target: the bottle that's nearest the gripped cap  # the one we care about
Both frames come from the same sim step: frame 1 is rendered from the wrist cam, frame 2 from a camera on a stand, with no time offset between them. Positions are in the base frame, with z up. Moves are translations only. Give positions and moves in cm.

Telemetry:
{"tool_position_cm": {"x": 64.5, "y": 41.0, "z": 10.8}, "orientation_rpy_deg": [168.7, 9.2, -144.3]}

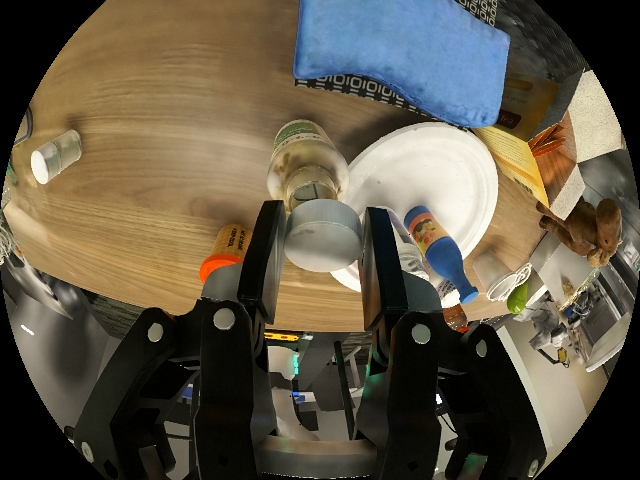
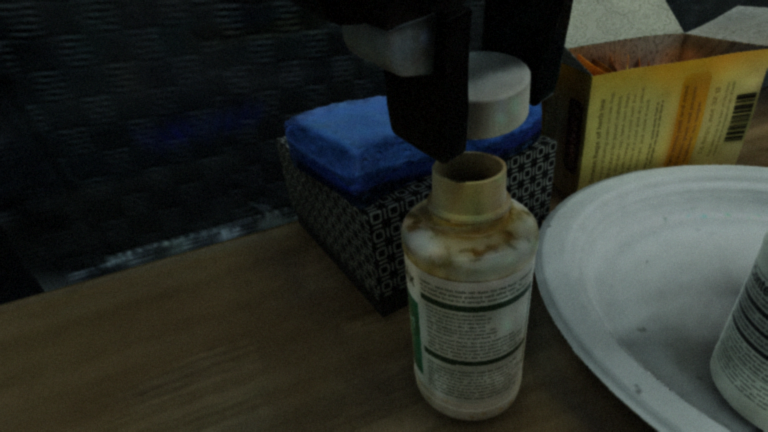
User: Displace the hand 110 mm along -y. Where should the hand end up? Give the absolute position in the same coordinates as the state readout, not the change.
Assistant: {"x": 64.5, "y": 30.0, "z": 10.8}
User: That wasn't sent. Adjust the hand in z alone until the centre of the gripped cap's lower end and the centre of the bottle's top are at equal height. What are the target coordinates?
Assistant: {"x": 64.5, "y": 41.0, "z": 9.2}
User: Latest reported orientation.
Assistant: [168.7, 9.2, -144.3]
